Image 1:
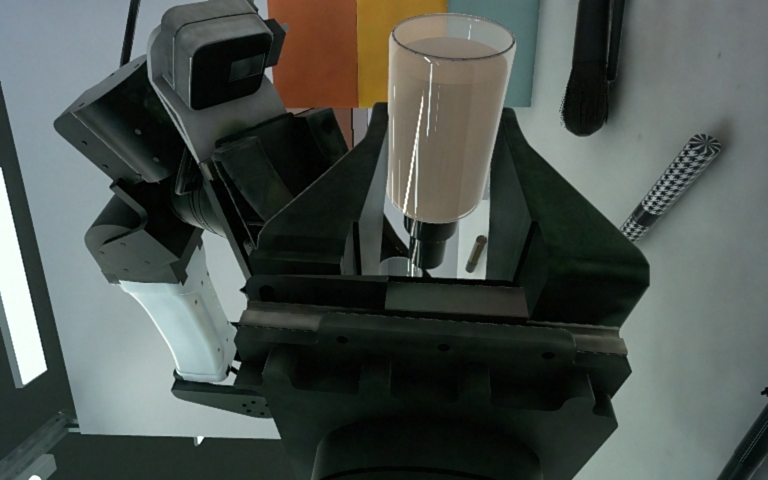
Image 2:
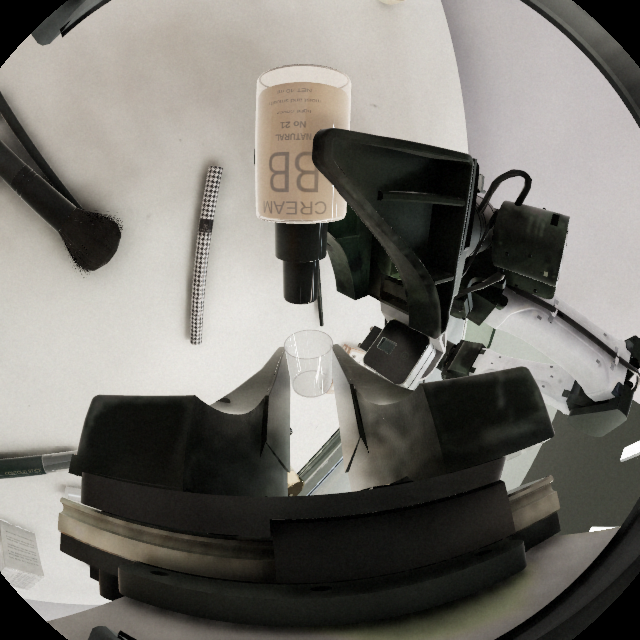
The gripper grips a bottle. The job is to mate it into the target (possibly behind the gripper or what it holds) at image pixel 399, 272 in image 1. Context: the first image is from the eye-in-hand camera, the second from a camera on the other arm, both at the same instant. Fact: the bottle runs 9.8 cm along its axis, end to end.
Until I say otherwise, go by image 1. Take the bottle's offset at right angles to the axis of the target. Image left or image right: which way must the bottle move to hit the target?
Image left
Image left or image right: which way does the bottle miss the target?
Image right
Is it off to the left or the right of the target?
right
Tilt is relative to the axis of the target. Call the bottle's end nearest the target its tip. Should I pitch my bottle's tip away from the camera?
No.
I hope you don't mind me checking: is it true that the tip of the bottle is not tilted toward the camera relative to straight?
Yes
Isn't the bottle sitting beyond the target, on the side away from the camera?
No
